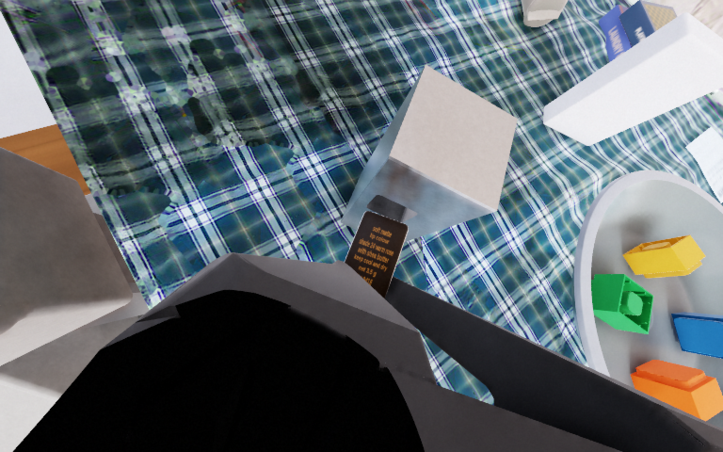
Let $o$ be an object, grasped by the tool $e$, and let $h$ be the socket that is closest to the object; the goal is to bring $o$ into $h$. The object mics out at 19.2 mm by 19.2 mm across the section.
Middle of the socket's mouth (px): [390, 210]
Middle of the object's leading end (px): [385, 222]
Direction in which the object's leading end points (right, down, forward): [0.36, -0.89, 0.27]
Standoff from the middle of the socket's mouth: 0.8 cm
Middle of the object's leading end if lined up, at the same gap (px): [384, 225]
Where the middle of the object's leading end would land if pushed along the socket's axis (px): [391, 207]
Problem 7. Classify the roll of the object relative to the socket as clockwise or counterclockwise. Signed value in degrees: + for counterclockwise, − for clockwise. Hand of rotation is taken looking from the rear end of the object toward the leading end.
14
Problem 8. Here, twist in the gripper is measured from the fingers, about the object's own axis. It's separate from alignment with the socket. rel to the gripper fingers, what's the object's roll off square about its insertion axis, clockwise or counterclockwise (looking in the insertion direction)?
counterclockwise
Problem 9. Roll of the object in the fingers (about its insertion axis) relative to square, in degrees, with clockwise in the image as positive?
-15°
